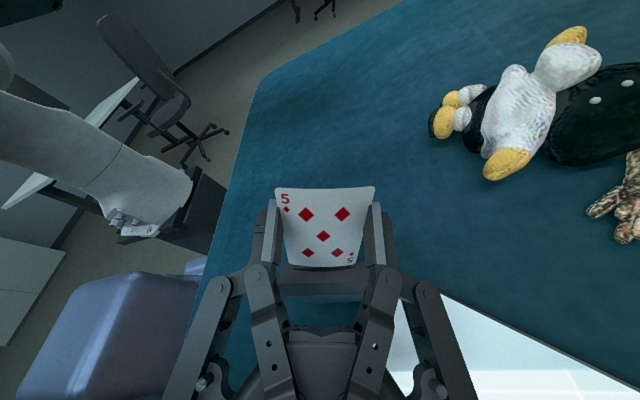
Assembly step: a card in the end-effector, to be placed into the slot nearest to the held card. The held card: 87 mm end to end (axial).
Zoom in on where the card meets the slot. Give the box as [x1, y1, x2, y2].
[230, 160, 380, 310]
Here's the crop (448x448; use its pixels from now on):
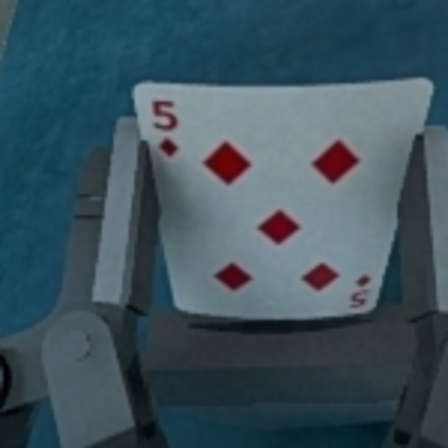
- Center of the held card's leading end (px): (275, 314)

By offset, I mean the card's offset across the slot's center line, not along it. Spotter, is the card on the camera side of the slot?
Yes
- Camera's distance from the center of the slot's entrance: 19.5 cm
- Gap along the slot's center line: 12.4 mm

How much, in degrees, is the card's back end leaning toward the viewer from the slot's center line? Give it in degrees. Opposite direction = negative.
0

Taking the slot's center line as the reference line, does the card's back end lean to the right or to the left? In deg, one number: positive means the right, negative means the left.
4

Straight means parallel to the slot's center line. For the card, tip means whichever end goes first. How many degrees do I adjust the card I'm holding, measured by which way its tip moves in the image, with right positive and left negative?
4°
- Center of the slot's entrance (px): (281, 327)
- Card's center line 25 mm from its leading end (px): (277, 266)
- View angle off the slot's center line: 26°
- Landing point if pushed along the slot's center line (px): (277, 334)
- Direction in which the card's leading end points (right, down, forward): [-0.01, 0.70, 0.71]
